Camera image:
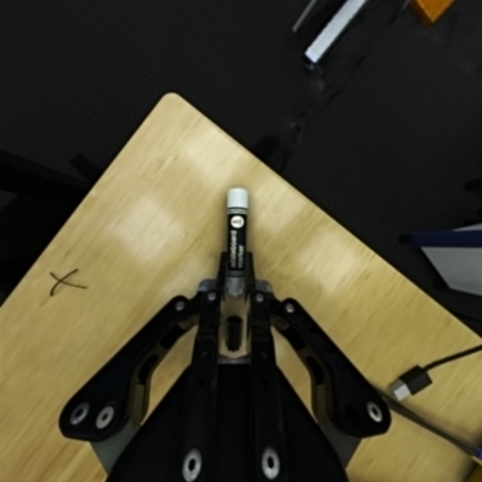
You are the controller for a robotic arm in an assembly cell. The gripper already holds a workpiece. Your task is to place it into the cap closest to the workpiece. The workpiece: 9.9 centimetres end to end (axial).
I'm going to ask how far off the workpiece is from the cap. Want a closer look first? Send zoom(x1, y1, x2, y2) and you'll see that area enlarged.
zoom(190, 250, 290, 350)
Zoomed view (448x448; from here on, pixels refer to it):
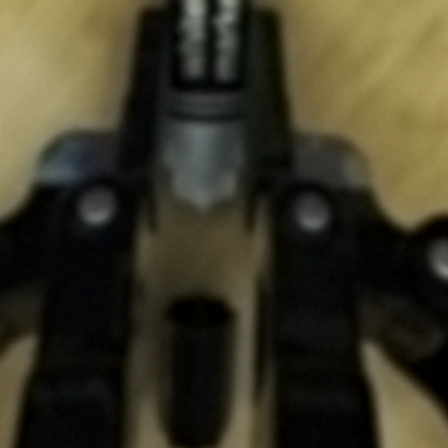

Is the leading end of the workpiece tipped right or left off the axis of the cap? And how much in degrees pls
Right, 1°

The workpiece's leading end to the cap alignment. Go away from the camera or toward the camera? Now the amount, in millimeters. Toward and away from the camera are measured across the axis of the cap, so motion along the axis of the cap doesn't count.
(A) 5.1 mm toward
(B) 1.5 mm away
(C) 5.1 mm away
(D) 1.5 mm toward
B

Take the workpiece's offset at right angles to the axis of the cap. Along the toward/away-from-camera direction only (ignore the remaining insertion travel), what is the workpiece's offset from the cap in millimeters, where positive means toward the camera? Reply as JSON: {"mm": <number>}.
{"mm": 1.5}
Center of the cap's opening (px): (198, 312)
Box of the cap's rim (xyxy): [167, 295, 229, 331]
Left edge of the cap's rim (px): (167, 311)
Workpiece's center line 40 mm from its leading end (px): (207, 21)
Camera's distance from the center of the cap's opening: 15.6 cm
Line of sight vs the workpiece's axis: 66°
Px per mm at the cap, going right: 4.7
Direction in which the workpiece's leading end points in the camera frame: [-0.03, 1.00, 0.03]
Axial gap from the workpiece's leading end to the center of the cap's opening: 23.2 mm
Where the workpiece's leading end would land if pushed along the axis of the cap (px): (198, 316)
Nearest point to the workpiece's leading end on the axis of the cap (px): (203, 206)
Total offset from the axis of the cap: 1.5 mm
